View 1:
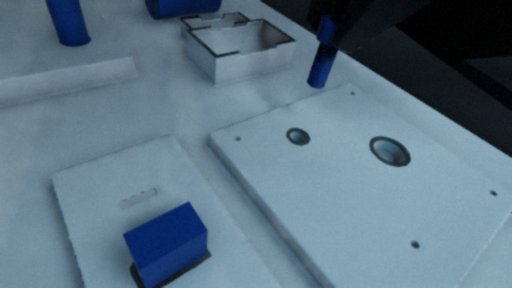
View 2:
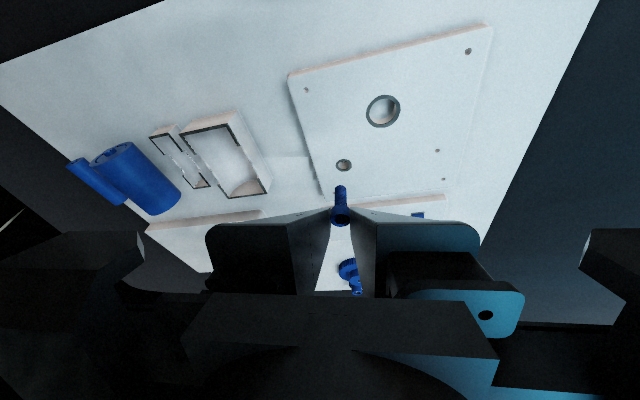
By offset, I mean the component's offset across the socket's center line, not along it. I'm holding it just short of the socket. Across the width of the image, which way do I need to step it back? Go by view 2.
To the right.
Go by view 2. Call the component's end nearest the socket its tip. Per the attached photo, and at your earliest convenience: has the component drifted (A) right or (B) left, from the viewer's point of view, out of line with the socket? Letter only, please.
B
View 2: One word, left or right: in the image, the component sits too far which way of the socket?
left
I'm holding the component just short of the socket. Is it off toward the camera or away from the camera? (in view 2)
It's off toward the camera.
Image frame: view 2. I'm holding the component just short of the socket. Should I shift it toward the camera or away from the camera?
I should shift it away from the camera.
